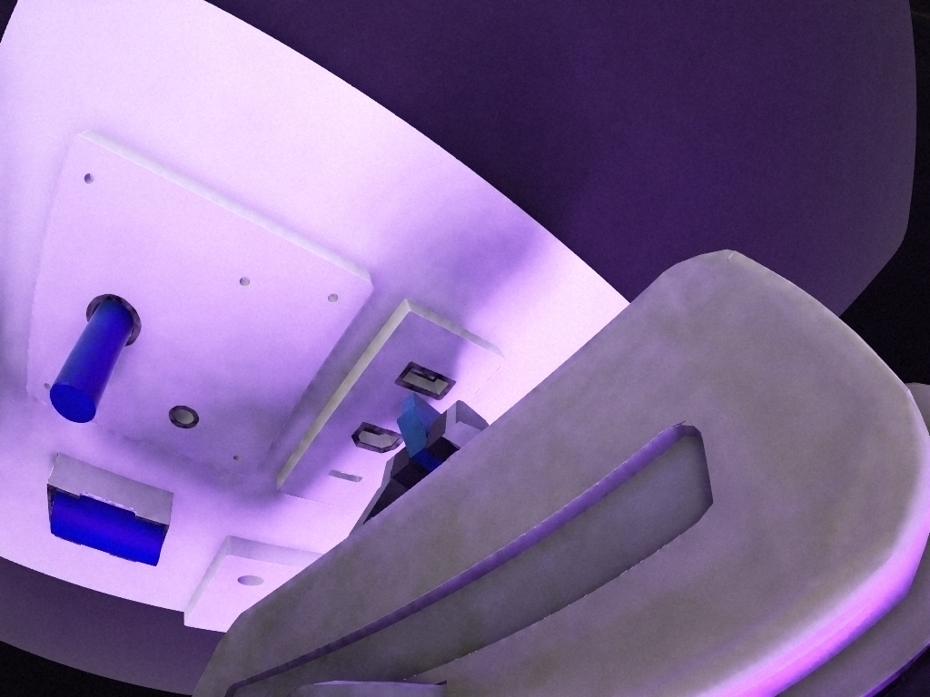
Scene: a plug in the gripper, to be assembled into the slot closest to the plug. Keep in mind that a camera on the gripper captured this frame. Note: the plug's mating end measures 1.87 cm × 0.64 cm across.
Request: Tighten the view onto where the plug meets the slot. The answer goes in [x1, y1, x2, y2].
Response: [340, 350, 520, 530]
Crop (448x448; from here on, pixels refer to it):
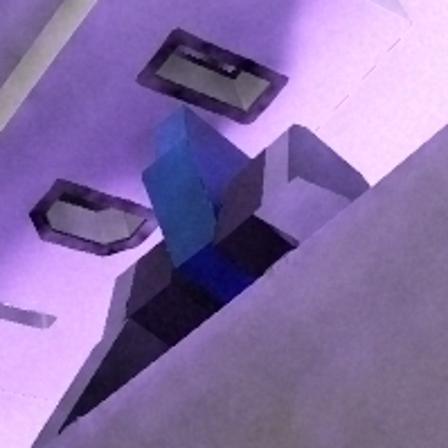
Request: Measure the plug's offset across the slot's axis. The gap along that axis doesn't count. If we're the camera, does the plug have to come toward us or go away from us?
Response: toward us
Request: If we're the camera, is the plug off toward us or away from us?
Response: away from us
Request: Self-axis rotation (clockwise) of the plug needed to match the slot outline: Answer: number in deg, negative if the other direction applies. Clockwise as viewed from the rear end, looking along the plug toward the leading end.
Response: -11
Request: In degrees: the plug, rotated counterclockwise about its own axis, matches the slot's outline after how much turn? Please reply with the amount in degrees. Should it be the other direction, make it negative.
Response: 11
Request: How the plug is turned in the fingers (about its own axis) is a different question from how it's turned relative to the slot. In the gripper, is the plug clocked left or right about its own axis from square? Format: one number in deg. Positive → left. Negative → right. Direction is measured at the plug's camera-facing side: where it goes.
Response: -3
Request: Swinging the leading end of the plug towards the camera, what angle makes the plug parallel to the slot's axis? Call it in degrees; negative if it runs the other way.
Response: 11
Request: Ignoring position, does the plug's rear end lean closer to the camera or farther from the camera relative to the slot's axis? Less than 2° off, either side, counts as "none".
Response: Closer
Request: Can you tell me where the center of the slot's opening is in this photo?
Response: x=214, y=80
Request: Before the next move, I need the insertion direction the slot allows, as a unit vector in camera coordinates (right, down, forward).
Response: [-0.29, -0.60, 0.75]
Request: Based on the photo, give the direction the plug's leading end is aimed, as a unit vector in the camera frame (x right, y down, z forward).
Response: [-0.13, -0.48, 0.87]
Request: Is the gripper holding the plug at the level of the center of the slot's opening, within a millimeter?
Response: No
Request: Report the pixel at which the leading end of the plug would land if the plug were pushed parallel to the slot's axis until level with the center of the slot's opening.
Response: x=194, y=96
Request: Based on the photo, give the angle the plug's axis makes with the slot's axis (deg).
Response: 13°
